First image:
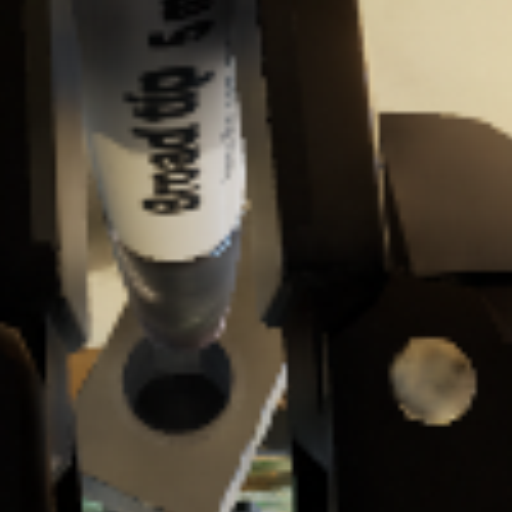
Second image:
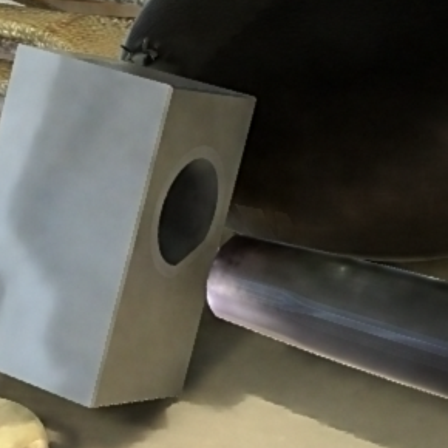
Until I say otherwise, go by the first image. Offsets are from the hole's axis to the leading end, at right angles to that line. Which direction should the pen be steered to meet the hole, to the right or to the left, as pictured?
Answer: It should be steered to the left.
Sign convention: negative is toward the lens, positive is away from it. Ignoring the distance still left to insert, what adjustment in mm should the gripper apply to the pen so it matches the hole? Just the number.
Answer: -10
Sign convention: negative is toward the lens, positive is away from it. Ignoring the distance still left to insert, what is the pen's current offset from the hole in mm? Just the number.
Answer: 10
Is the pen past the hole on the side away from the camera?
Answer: Yes
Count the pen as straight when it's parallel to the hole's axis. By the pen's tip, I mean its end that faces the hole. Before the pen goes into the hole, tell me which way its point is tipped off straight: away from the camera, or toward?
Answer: Away
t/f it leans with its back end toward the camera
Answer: true
